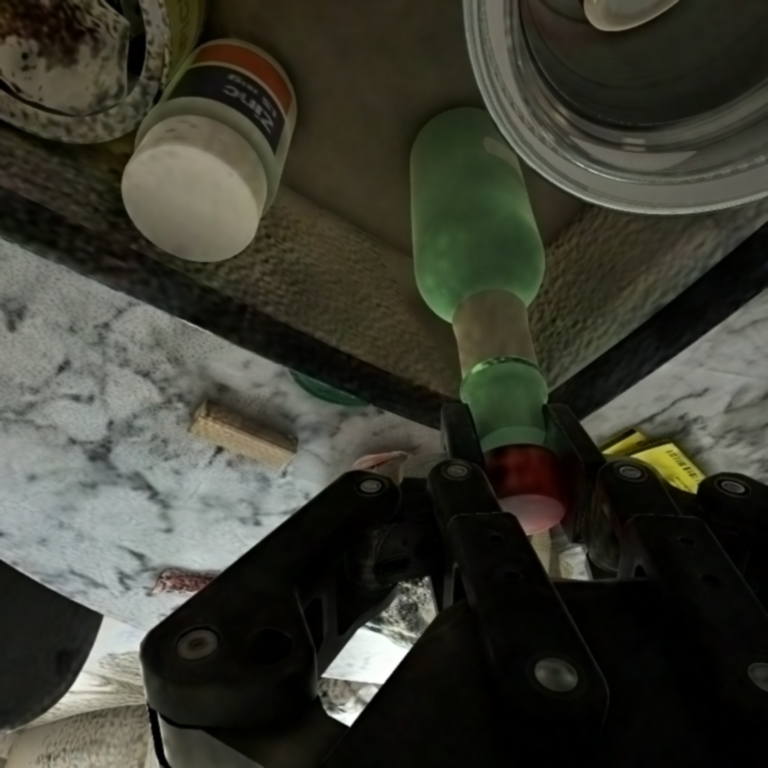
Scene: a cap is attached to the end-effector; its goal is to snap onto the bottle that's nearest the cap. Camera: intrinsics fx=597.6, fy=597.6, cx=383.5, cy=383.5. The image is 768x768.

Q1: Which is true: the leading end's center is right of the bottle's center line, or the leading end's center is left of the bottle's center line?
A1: left
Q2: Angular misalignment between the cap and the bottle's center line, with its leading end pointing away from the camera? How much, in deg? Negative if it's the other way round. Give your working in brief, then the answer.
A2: If it were straight, the cap would be seen about 55° from end-on
It's seen about 58° from end-on
Its tail end leans 58 - 55 = 3° away from the camera, so its leading end points towards the camera
=> -3
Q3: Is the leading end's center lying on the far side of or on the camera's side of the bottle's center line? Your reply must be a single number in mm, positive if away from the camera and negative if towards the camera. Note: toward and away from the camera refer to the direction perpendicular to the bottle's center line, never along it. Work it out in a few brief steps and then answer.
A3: Leading end at [512, 469], bottle at [514, 450]
Gap along the axis ≈ 12.4 mm
Pushed straight on, it lands at [505, 431]
Its miss has a component of 19.5 px towards the camera
Scale that way ≈ 2.22 px/mm
Offset = 19.5 / 2.22 = 8.8 mm
=> -8.8
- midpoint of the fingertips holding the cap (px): [499, 432]
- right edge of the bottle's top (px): [553, 444]
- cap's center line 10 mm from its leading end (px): [518, 503]
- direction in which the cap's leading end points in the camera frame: [-0.01, -0.76, 0.65]
